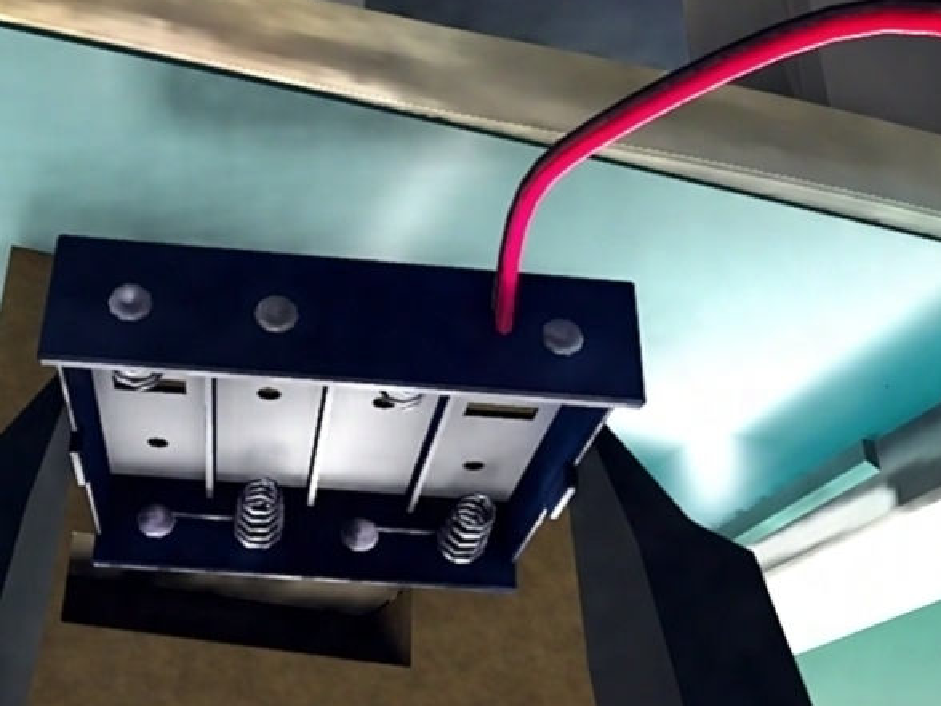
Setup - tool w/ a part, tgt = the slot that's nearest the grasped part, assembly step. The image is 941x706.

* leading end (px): (308, 533)
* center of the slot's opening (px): (246, 601)
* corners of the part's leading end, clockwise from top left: (105, 472), (510, 501), (514, 595), (92, 567)
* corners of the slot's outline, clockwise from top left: (72, 531), (412, 582), (411, 667), (60, 621)
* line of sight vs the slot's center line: 22.4°
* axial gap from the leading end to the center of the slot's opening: 35 mm
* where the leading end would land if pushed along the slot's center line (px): (248, 598)
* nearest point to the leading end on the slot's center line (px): (306, 536)
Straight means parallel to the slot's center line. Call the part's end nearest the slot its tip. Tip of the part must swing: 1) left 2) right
1
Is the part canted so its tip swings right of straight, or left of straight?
Right
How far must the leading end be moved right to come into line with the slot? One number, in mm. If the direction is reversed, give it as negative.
0
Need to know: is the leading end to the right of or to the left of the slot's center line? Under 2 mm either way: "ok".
ok
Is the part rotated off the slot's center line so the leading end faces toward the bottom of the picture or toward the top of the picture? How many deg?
2.2° down
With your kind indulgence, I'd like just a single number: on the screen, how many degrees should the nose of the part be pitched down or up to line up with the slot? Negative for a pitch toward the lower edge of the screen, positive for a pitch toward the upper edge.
+2.2°
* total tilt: 13.9°
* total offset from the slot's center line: 1 mm
